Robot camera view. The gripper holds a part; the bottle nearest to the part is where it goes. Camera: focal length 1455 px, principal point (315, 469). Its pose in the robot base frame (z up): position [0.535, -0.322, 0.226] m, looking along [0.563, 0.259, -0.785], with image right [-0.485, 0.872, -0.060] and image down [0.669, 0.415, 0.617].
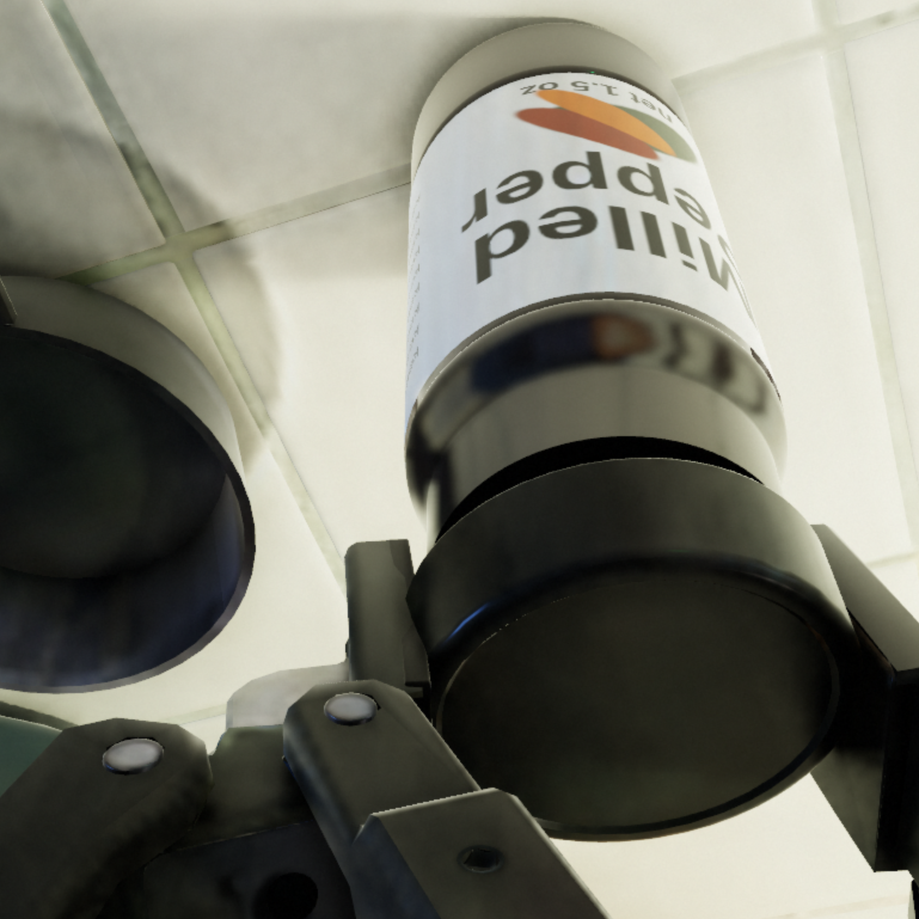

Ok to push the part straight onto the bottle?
Not yet. Swing the part's rear end 3° left and 4° to the near side, pivoting on its leading end. Then slide it straight on.
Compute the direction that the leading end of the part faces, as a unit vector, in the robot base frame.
[-0.02, -0.09, -1.00]
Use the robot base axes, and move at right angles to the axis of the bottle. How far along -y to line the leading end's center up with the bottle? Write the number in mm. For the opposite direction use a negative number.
0.0
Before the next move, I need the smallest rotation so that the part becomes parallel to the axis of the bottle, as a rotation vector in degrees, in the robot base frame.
[5, -1, 0]
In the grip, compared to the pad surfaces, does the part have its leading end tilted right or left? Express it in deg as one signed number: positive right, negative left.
0
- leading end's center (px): (612, 613)
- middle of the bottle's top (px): (610, 582)
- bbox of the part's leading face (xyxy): [401, 455, 827, 744]
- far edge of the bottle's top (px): (628, 708)
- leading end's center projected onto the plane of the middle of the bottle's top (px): (608, 586)
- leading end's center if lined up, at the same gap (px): (614, 610)
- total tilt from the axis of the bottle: 5°
